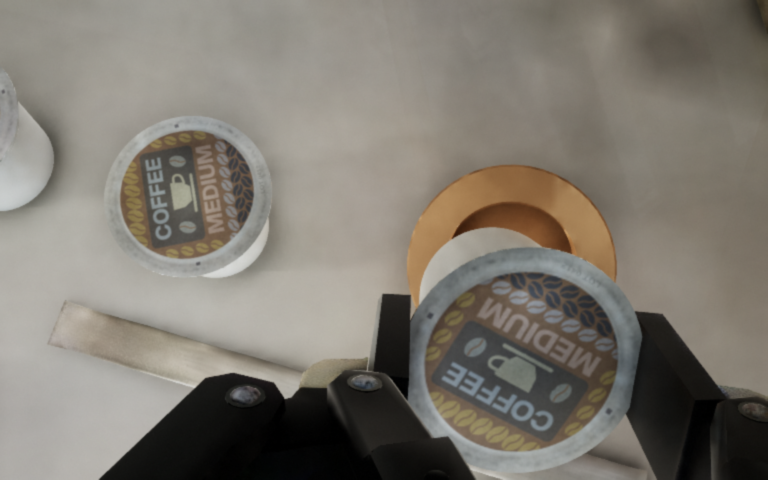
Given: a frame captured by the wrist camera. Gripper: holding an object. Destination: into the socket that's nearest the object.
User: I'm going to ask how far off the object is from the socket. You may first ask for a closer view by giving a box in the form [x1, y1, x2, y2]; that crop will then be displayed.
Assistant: [350, 120, 650, 420]
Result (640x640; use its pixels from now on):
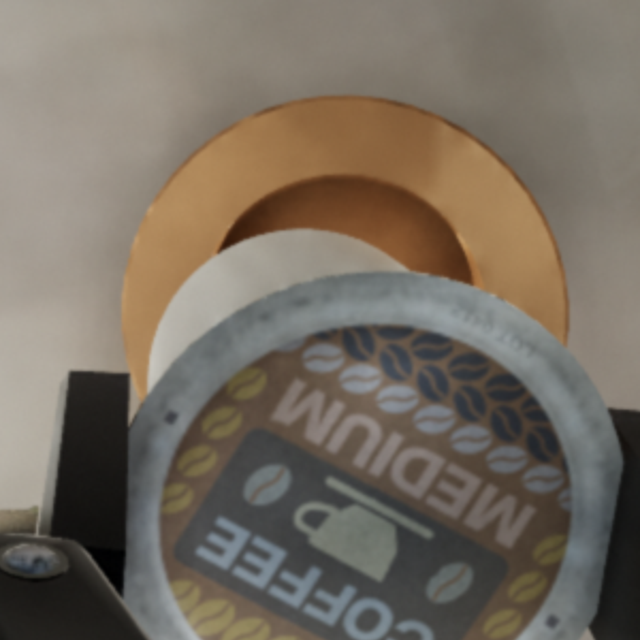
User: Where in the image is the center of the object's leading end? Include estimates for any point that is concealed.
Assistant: [295, 370]
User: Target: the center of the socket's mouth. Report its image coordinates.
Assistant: [340, 317]
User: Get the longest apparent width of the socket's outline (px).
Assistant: 290 px
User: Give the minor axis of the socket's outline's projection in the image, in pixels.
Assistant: 282 px
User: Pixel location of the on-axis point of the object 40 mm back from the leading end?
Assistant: [358, 501]
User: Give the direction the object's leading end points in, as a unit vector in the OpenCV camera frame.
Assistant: [-0.02, -0.26, 0.97]
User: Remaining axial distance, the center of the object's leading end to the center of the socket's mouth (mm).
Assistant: Can't tell exactly from nearly end-on: about 15 to 40 mm. A side view would settle it.
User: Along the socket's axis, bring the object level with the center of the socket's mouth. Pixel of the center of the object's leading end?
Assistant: [301, 333]
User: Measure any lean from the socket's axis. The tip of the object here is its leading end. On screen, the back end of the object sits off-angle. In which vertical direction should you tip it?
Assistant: Up
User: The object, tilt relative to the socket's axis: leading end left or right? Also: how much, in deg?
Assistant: Left, 10.2°
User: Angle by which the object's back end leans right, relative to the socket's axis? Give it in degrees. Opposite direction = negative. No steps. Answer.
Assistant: +10.2
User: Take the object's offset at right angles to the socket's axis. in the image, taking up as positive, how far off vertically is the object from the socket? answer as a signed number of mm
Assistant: -2.5 mm
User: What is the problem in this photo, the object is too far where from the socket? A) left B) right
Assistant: A
